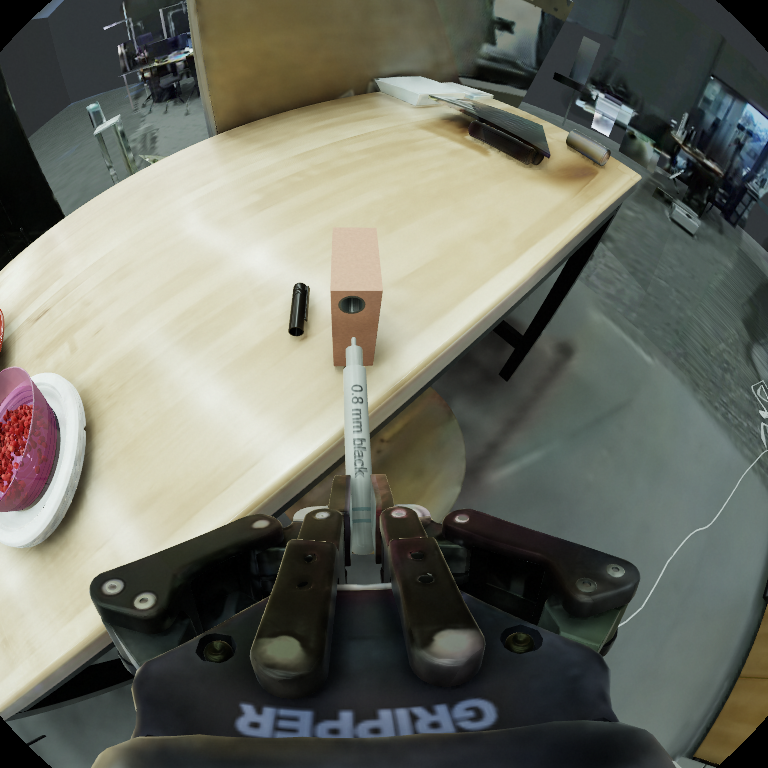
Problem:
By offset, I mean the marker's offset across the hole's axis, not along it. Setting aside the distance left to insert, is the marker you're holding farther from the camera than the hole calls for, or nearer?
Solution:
Farther
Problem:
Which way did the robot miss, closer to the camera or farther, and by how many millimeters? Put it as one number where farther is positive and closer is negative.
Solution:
+2.0 mm
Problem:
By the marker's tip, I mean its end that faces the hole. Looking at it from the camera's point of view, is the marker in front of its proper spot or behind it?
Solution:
behind
